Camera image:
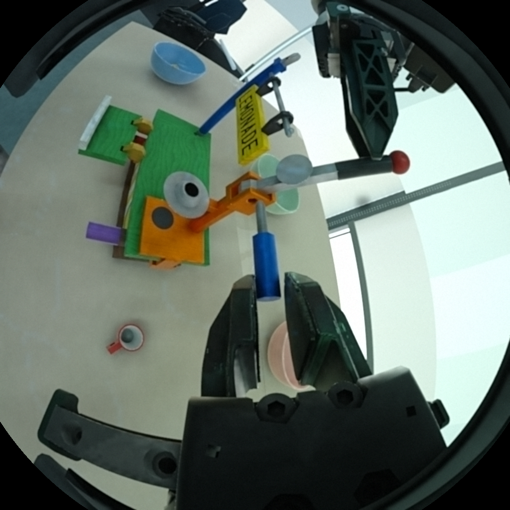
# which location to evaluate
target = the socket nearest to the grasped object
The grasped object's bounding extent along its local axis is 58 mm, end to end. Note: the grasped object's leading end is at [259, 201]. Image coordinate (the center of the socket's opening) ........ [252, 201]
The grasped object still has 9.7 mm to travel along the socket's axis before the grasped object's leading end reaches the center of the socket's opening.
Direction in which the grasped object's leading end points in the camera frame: [-0.06, -0.91, 0.40]
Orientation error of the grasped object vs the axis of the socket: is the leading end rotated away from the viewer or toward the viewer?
Away
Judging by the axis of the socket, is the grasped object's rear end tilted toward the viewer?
Yes
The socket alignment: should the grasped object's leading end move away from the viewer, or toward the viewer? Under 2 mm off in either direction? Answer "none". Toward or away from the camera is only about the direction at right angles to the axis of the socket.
Away
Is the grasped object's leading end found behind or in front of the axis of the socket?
In front
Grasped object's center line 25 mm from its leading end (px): [263, 238]
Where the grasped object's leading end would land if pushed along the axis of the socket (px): [258, 188]
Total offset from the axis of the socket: 16.0 mm
